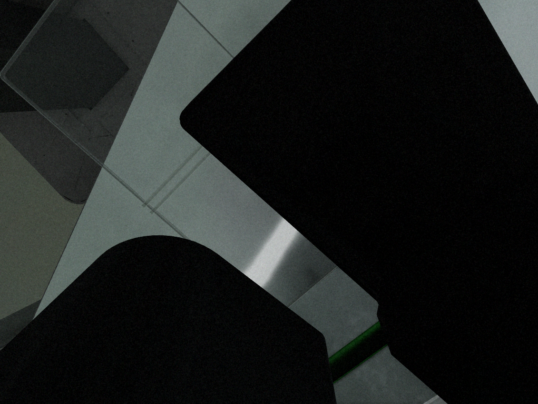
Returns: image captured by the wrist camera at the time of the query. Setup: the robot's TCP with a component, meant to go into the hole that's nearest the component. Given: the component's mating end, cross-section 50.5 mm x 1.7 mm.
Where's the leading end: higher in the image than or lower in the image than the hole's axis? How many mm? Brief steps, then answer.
Leading end at [331, 271], hole at [321, 377]
Gap along the axis ≈ 22.5 mm
Pushed straight in, it lands at [372, 299]
Its miss has a component of 93.6 px up in the image
Scale that way ≈ 3.1 px/mm
Offset = 93.6 / 3.1 = 30.2 mm
Answer: 30.2 mm higher

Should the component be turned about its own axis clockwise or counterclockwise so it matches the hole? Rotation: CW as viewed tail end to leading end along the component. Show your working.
Across its leading end, its midline runs from [276, 317] to [390, 221]
Matched to the hole, that would run from [276, 315] to [391, 222]
So it's rolled about 2° counterclockwise
Answer: Clockwise

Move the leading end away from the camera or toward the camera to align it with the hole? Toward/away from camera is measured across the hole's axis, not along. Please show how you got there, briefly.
Leading end at [331, 271], hole at [321, 377]
Gap along the axis ≈ 22.5 mm
Pushed straight in, it lands at [372, 299]
Its miss has a component of 15.3 px toward the camera
Scale that way ≈ 2.26 px/mm
Offset = 15.3 / 2.26 = 6.8 mm
Answer: Away

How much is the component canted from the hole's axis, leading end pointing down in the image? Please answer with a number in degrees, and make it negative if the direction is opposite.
11

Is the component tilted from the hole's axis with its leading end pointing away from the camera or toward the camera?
Toward

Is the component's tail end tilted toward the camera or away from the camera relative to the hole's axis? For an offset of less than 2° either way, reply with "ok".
Away

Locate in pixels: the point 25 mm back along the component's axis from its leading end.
[275, 218]

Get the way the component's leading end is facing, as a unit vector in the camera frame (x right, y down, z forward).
[0.70, 0.69, 0.18]

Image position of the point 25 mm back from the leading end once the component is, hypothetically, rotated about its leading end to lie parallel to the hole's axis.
[275, 232]
